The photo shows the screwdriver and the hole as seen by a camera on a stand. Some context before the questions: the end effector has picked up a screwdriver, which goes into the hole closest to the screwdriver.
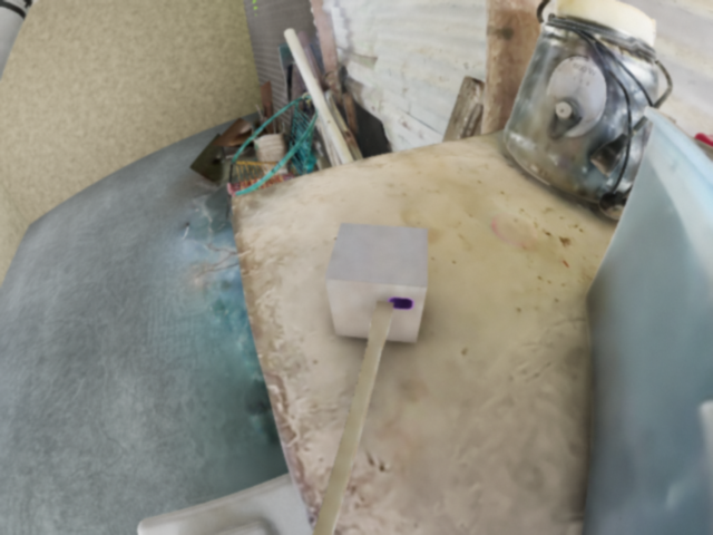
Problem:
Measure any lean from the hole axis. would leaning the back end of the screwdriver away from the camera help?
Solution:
yes

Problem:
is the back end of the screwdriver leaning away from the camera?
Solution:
no

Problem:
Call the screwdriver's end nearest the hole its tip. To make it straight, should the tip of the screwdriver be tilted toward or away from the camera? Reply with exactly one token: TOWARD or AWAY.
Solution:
TOWARD

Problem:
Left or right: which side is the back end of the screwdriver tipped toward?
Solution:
Left

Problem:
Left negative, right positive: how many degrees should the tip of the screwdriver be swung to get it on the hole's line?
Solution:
-5°

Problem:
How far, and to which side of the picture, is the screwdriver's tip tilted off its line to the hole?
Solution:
5° to the right

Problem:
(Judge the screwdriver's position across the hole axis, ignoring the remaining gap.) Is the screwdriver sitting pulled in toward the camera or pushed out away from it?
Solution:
Pulled in toward the camera, 2 mm.

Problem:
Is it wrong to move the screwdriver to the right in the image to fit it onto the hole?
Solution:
No

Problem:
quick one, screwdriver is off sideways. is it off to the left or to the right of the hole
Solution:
to the left
